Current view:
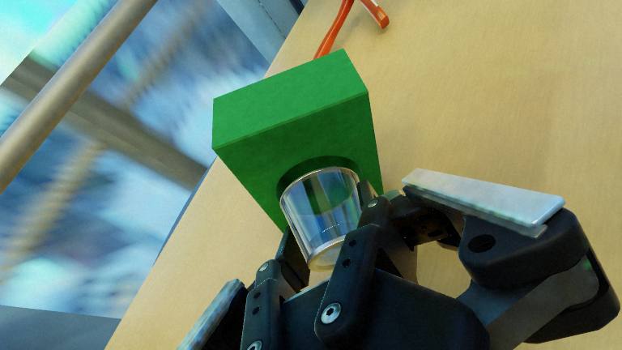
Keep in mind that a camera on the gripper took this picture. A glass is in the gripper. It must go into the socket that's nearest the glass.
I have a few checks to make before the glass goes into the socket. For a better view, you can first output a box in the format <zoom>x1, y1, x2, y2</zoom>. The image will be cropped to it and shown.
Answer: <zoom>240, 120, 400, 280</zoom>
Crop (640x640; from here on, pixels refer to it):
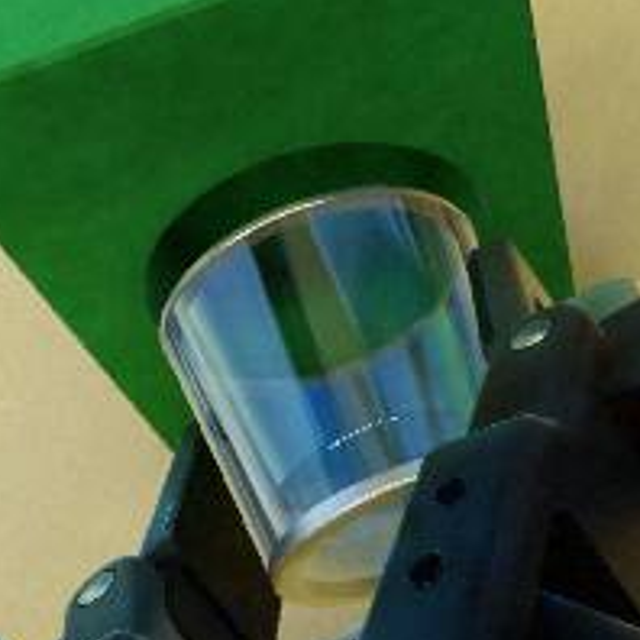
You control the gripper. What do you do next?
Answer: Swing the glass's tail end 5° left and 3° to the near side, pivoting on its leading end. Then guide it straight in.
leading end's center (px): x=320, y=295
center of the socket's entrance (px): x=320, y=268
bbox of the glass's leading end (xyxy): [159, 183, 474, 387]
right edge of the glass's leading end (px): x=474, y=240
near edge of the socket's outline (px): x=288, y=152
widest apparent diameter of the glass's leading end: 331 px
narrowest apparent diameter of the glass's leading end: 176 px
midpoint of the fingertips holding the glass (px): x=376, y=375
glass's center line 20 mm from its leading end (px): x=364, y=409
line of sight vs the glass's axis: 58°
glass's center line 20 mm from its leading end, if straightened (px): x=352, y=409
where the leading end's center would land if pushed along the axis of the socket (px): x=313, y=271
